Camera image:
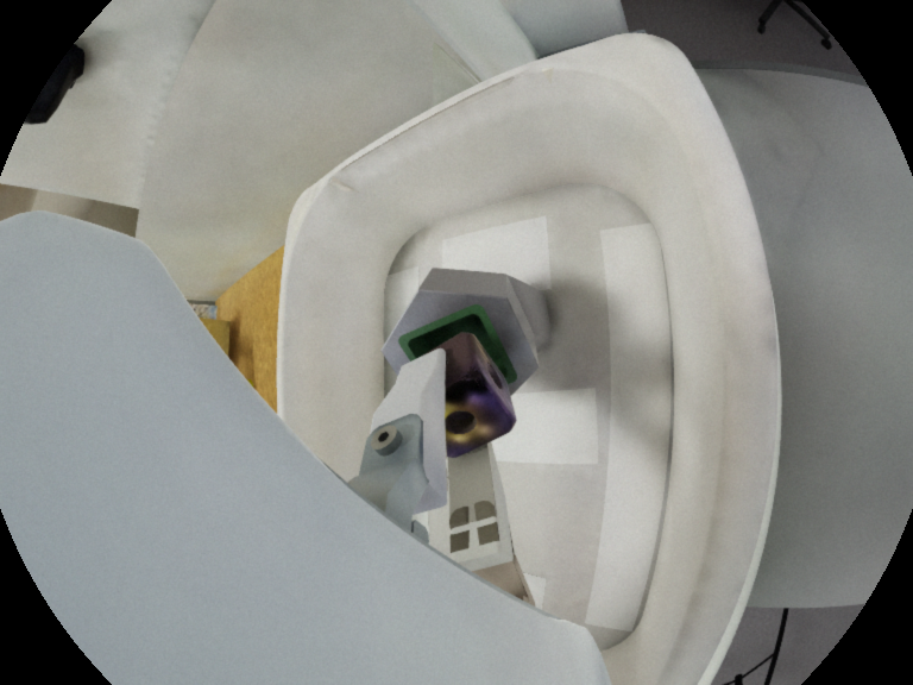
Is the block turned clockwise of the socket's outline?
No.
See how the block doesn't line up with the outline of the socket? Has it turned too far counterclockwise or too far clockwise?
counterclockwise
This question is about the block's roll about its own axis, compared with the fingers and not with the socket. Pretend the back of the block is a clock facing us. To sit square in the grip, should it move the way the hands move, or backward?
It should move the way the hands move, 6°.
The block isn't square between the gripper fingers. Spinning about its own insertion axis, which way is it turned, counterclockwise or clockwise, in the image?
counterclockwise
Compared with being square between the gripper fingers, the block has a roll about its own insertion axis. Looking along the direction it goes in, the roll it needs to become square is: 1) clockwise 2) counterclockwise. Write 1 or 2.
1
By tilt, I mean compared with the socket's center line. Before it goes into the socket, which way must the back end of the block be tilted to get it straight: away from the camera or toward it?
The back end must be tilted 2° away from the camera.
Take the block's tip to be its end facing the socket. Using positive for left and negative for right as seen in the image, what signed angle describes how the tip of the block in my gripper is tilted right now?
9°
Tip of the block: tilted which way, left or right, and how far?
9° to the left
